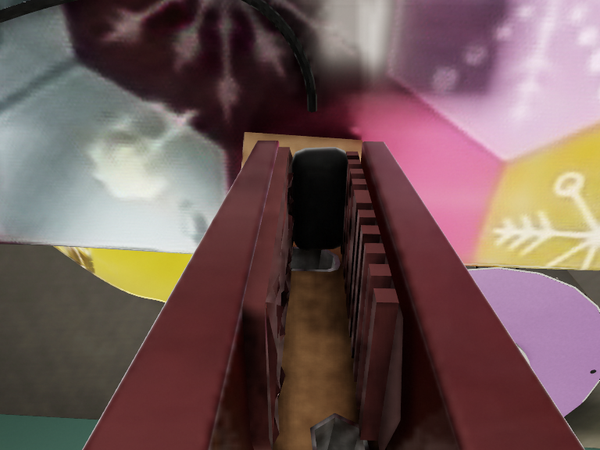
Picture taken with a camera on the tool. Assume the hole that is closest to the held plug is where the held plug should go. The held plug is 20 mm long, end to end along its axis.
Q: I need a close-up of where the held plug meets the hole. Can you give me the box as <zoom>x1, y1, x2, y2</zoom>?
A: <zoom>200, 100, 400, 300</zoom>
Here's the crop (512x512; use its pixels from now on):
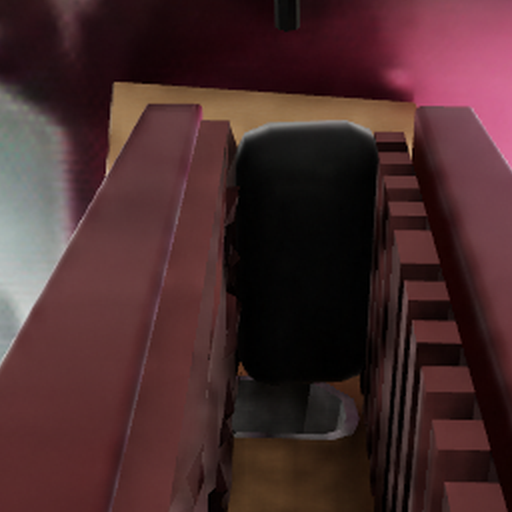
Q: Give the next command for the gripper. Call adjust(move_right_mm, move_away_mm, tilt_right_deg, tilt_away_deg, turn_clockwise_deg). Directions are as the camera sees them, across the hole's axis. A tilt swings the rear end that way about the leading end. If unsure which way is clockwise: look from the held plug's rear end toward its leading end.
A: adjust(-1.7, -0.3, 6, 1, 0)
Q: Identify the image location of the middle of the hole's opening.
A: [275, 406]
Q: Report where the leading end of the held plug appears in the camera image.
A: [302, 373]
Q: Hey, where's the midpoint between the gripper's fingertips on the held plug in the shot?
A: [304, 254]
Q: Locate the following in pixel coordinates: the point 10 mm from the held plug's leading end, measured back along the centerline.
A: [306, 256]
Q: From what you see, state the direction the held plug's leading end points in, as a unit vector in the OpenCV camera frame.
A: [0.00, 0.85, 0.52]
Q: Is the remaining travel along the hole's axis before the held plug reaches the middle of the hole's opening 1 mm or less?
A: no
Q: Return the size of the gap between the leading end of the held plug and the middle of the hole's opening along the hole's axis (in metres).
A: 0.0032
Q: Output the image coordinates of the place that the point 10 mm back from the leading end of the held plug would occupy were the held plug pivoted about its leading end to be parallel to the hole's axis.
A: [320, 257]
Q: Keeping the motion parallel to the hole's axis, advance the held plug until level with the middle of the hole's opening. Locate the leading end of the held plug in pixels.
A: [297, 407]
